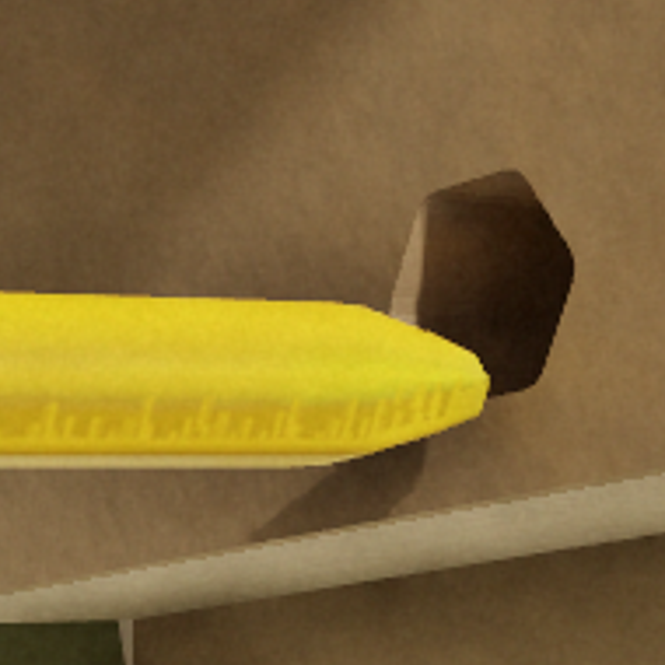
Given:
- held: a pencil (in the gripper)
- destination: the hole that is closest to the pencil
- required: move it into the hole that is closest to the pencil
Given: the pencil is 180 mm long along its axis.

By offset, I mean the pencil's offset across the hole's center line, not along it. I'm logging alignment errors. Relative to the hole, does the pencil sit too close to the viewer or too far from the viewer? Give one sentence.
It sits too close to the viewer.

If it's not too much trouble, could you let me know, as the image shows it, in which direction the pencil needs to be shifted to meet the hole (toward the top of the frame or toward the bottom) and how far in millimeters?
Toward the top of the frame, 4.6 mm

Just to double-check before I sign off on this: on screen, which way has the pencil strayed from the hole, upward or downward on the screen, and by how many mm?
Downward, 4.6 mm

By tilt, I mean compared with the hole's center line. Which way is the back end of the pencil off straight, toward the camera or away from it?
Away from the camera, by 6°.

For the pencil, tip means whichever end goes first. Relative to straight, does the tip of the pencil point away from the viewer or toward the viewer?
toward
